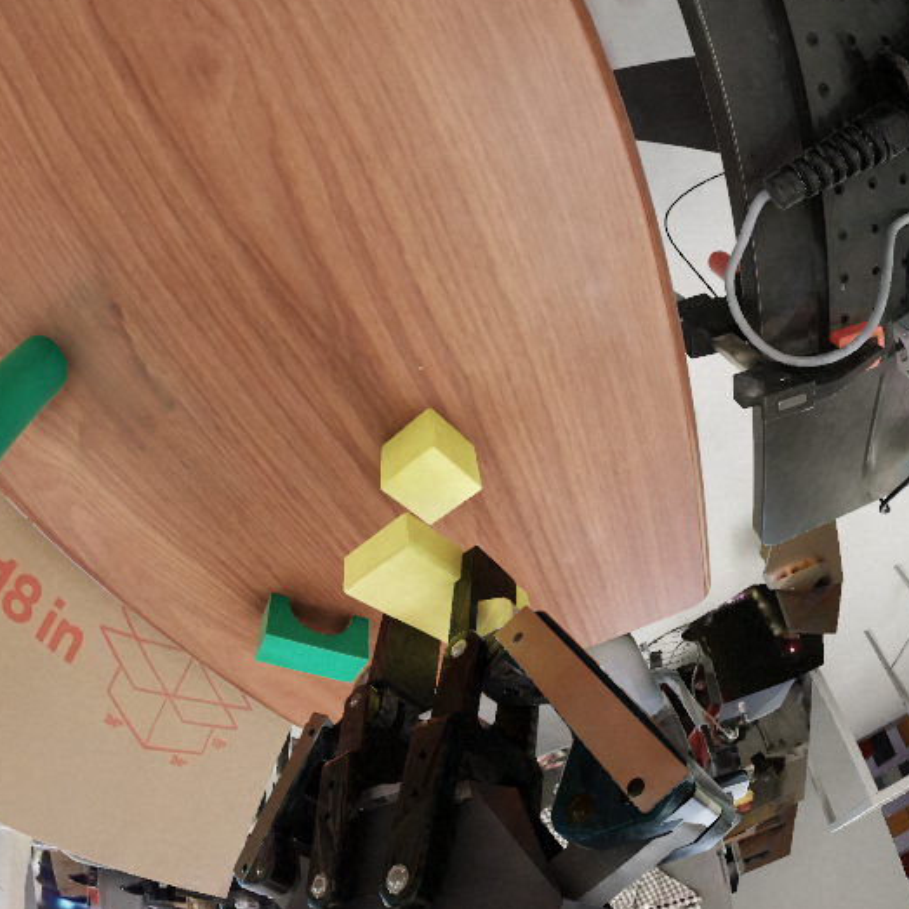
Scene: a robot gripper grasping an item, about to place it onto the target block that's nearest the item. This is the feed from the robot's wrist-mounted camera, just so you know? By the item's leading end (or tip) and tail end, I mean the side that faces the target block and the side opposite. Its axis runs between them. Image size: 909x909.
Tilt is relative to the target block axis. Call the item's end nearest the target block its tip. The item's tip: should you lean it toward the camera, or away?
away
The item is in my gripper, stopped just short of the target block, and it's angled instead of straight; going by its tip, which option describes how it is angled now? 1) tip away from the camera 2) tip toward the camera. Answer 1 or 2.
2
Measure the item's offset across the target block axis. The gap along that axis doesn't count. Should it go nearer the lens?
Yes
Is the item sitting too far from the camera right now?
Yes
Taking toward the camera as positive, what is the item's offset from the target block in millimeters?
-2.5 mm
